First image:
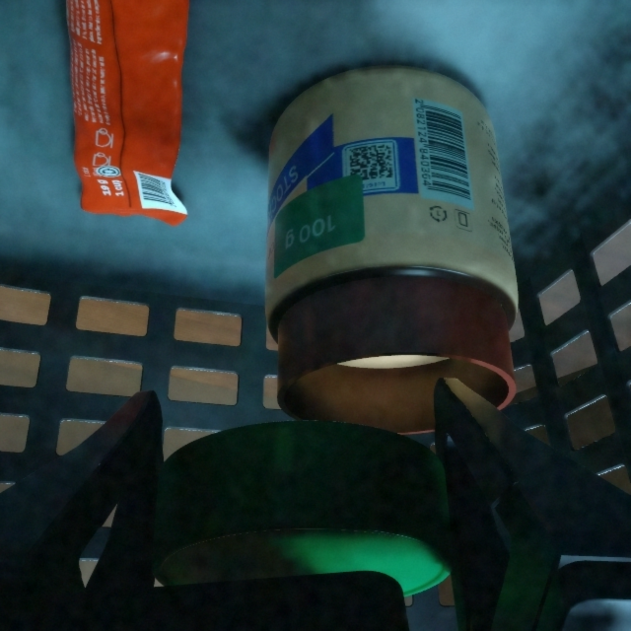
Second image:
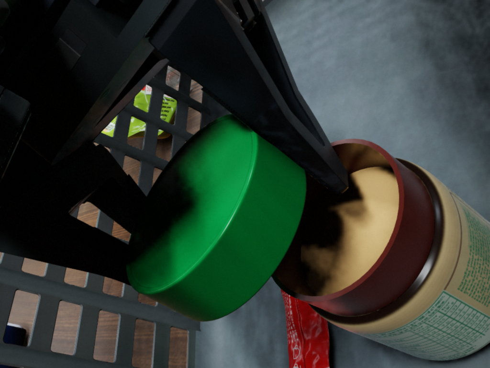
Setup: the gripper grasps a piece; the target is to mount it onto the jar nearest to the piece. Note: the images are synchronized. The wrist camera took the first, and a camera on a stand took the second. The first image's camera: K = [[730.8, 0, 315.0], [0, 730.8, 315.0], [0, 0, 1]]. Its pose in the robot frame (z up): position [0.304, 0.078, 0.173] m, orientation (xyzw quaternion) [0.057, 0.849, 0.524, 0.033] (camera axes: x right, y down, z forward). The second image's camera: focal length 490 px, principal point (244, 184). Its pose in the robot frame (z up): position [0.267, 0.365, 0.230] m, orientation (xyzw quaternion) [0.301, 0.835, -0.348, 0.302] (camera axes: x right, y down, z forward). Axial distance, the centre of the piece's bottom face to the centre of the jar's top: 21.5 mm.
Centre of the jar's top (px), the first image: (395, 399)
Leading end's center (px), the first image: (302, 483)
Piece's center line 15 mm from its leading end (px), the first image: (302, 547)
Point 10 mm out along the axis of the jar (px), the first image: (397, 438)
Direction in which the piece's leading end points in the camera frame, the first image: [-0.02, -0.82, 0.57]
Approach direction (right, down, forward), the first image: [0.00, -0.89, 0.45]
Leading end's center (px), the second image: (233, 227)
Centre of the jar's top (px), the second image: (325, 215)
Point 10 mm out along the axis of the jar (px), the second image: (306, 204)
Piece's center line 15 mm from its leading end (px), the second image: (199, 206)
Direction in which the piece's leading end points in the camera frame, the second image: [0.72, 0.50, 0.48]
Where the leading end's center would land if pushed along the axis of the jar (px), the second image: (276, 248)
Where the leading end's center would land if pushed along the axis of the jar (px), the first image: (302, 395)

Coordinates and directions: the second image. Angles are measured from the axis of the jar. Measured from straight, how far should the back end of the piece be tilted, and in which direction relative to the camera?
6°, toward the camera

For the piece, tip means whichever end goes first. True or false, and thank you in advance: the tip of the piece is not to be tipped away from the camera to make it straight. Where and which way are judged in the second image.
False

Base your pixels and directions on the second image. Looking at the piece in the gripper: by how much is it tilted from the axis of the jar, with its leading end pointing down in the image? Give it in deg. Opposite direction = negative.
5

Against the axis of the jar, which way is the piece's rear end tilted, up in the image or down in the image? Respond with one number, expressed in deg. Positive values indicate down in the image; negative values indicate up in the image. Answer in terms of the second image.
-5

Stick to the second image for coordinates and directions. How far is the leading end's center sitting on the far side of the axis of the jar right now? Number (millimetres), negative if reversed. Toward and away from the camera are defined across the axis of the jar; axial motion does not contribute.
14

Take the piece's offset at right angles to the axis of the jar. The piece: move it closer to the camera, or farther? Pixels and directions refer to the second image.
Closer

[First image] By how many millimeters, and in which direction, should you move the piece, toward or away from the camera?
4 mm away from the camera
